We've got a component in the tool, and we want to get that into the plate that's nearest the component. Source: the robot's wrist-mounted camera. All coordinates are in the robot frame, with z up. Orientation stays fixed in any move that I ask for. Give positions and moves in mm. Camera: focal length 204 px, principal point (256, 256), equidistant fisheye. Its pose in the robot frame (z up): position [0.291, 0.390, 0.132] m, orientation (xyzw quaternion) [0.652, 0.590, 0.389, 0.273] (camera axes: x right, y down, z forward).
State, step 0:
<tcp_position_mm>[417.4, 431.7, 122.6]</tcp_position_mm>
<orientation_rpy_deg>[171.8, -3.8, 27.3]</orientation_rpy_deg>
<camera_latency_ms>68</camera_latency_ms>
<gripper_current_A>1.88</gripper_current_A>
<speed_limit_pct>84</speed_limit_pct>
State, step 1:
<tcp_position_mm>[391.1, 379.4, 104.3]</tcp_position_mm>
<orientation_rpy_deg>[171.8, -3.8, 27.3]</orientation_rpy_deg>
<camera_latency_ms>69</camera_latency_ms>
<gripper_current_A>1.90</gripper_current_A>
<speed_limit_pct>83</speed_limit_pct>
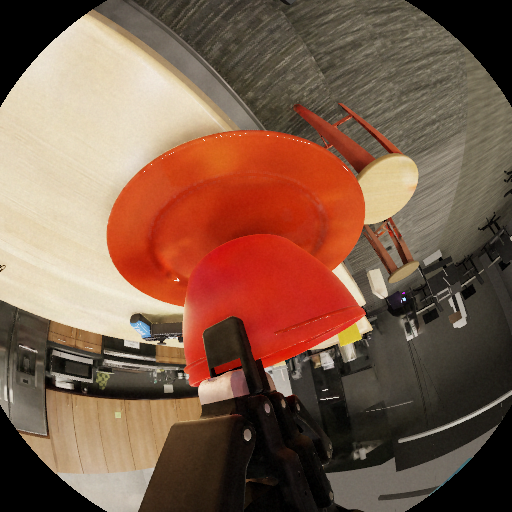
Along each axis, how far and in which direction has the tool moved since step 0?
[-26.3, -52.3, -18.3]

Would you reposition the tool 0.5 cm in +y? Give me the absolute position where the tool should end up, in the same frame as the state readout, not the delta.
[391.1, 384.4, 104.3]
